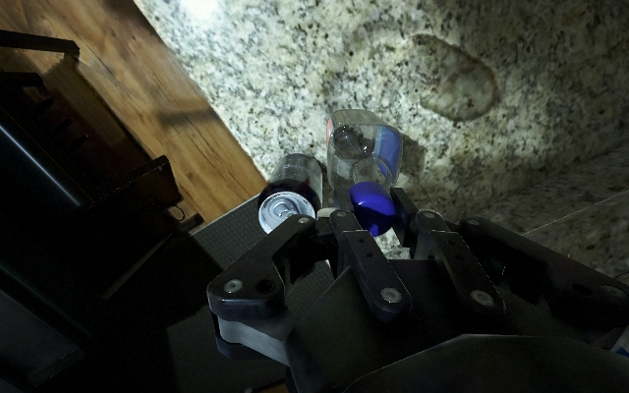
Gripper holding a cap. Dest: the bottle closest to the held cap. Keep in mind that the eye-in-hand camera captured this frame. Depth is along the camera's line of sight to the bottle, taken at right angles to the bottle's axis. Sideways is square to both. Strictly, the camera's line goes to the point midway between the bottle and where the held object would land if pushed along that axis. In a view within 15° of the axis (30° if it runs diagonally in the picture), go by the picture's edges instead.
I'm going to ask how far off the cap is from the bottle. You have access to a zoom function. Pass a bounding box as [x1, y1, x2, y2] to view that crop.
[290, 150, 410, 270]
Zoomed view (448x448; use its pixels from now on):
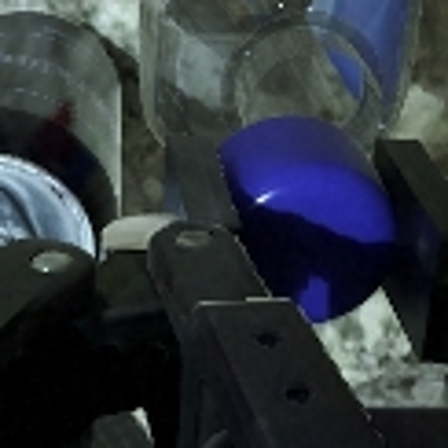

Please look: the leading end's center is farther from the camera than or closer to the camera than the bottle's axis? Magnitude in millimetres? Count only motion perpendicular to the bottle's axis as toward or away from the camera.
6.1 mm farther

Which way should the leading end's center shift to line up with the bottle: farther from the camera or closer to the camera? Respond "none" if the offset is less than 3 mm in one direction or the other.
closer
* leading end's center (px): (283, 195)
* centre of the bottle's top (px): (314, 116)
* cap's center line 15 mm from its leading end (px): (301, 241)
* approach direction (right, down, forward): [0.03, -0.41, 0.91]
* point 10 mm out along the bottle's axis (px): (323, 137)
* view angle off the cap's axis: 32°
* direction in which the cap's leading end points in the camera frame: [-0.02, -0.48, 0.88]
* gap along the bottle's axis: 13.3 mm
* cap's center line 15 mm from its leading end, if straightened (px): (297, 235)
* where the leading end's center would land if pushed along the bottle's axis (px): (273, 165)
